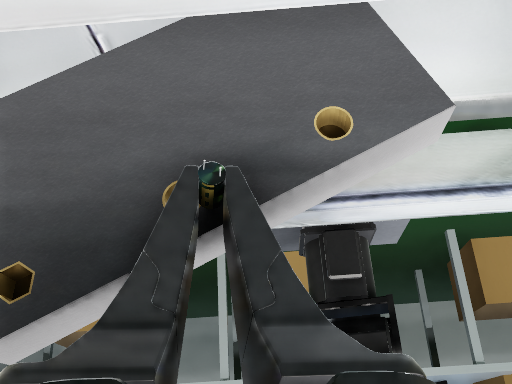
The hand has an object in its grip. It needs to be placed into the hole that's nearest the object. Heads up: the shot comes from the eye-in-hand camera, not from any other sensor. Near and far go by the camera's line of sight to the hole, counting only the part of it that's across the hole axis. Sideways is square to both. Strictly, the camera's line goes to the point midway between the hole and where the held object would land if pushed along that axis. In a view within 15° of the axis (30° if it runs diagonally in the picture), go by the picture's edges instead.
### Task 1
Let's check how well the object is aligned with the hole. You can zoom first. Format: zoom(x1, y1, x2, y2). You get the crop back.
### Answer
zoom(130, 130, 280, 280)
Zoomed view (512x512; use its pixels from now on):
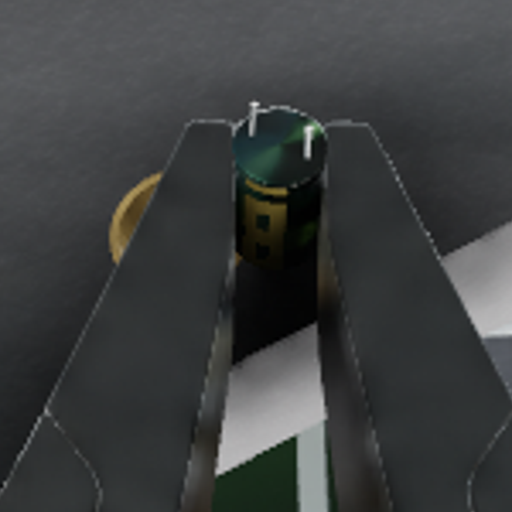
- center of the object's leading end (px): (275, 234)
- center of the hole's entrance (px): (179, 233)
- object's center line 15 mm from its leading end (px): (280, 132)
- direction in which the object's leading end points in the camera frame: [-0.10, 0.57, 0.82]
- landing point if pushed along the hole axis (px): (281, 252)
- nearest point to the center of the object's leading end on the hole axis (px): (171, 214)
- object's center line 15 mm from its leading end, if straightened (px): (252, 159)
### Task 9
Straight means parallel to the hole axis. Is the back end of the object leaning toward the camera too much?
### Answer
No
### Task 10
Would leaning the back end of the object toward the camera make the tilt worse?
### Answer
No
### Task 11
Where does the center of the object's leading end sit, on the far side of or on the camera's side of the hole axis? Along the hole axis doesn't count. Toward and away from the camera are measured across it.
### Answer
camera's side
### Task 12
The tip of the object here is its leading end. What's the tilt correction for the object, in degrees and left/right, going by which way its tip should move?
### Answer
11° right
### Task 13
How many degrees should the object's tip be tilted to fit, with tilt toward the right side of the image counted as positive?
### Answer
11°
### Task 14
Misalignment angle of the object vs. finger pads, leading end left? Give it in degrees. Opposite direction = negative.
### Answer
0
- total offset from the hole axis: 10 mm
